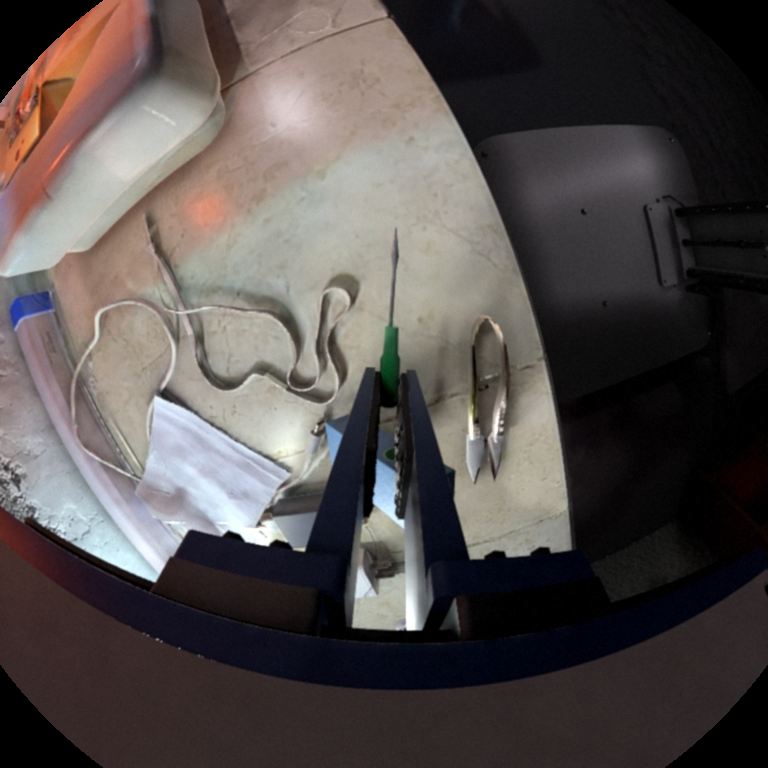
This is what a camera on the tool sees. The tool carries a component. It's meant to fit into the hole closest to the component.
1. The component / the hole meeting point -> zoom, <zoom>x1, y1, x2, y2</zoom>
<zoom>310, 320, 490, 500</zoom>
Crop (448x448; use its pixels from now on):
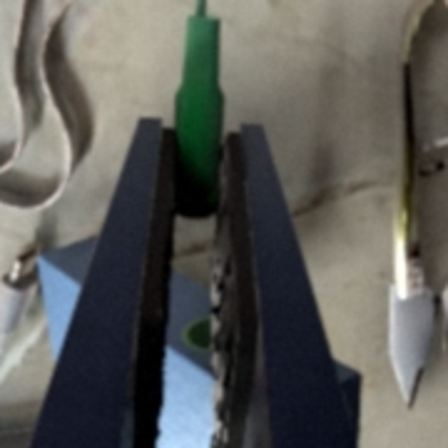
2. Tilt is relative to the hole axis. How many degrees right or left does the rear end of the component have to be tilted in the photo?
7° left.
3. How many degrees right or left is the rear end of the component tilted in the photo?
7° right.
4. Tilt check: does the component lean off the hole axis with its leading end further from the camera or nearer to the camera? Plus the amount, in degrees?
1° nearer
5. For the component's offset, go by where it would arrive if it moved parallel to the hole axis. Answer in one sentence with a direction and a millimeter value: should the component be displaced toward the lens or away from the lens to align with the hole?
It should be displaced 5.6 mm away from the lens.
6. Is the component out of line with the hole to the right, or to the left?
left
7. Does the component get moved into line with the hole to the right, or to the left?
right
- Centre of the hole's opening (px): [218, 333]
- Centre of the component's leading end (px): [194, 213]
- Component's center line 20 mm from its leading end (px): [200, 90]
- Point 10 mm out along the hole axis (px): [215, 284]
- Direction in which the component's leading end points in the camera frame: [-0.04, 0.95, 0.31]
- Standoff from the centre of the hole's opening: 26.0 mm
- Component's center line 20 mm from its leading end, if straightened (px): [185, 91]
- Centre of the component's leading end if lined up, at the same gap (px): [209, 199]
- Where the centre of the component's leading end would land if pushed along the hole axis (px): [204, 351]
